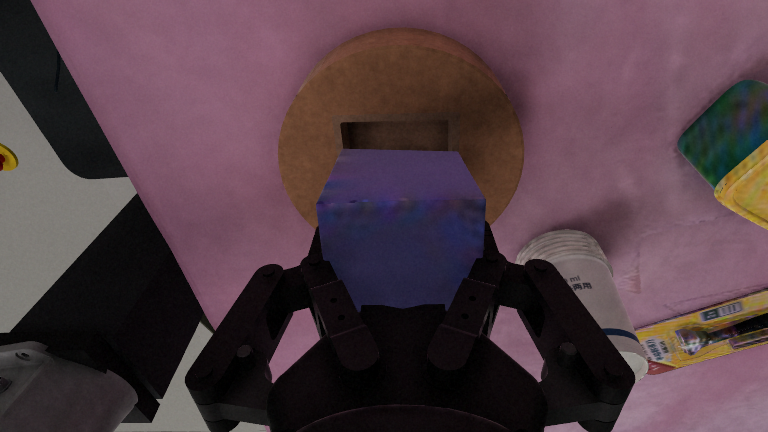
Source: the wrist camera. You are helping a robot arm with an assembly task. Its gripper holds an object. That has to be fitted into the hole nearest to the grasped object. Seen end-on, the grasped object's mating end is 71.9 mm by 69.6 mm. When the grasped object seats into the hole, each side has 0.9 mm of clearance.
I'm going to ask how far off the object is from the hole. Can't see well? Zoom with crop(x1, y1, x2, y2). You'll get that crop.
crop(280, 50, 620, 390)
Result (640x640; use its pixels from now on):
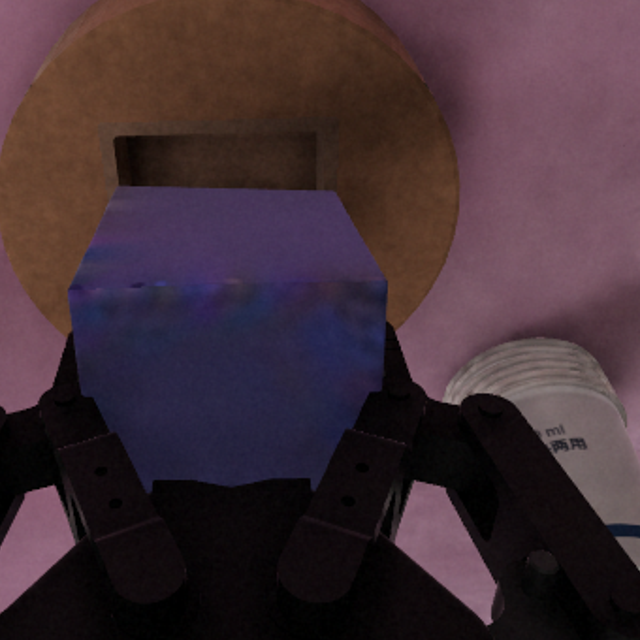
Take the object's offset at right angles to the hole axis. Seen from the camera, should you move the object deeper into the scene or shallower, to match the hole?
Shallower
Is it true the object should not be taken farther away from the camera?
Yes
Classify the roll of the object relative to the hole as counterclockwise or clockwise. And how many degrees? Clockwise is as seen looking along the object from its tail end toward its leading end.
3 degrees clockwise
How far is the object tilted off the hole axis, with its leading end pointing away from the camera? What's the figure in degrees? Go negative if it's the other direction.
+15
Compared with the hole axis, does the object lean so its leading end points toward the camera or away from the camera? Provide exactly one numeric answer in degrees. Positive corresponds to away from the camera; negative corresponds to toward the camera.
+15
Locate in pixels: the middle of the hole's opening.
[225, 230]
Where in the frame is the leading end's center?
[226, 297]
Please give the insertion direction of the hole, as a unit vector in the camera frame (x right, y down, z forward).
[0.03, -0.62, 0.79]
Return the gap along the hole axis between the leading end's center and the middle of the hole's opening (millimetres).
33.8
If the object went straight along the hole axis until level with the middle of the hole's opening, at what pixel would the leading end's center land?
[226, 240]
